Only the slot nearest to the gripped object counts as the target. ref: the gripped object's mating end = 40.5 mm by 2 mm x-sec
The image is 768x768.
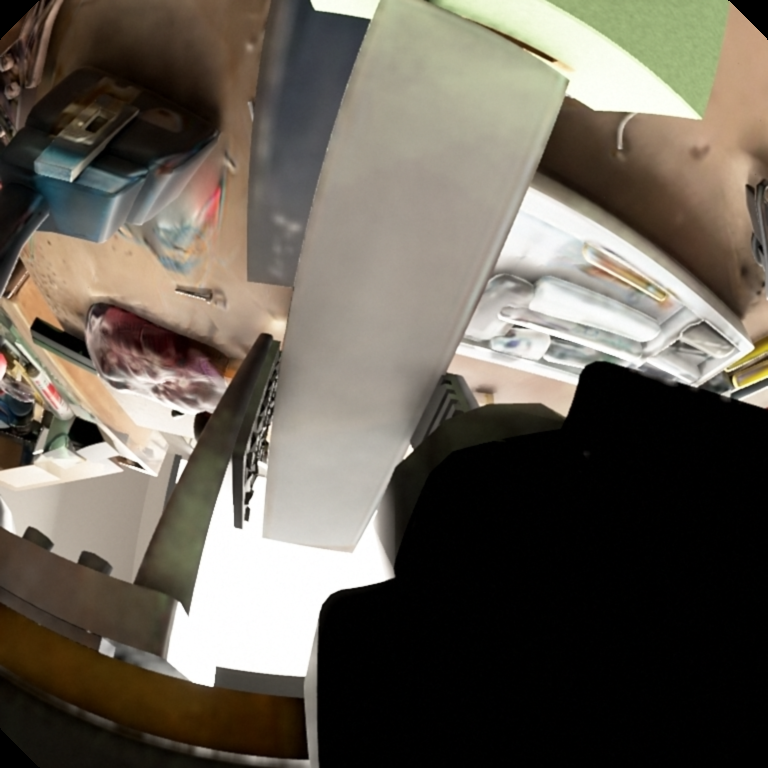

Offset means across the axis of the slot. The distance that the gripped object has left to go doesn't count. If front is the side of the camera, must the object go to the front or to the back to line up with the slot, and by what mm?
To the back, 2.1 mm.

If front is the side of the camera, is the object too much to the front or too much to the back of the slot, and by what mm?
Too much to the front, 2.1 mm.

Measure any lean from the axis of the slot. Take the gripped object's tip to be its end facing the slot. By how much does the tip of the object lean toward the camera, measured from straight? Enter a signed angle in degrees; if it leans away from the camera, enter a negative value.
-3°

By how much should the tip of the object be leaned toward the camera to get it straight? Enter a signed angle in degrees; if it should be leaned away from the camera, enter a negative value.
3°

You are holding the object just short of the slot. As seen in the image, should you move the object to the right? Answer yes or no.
No

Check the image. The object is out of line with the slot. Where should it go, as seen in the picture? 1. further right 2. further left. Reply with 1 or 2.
2

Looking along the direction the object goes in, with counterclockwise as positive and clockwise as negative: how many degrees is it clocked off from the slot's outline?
-6°
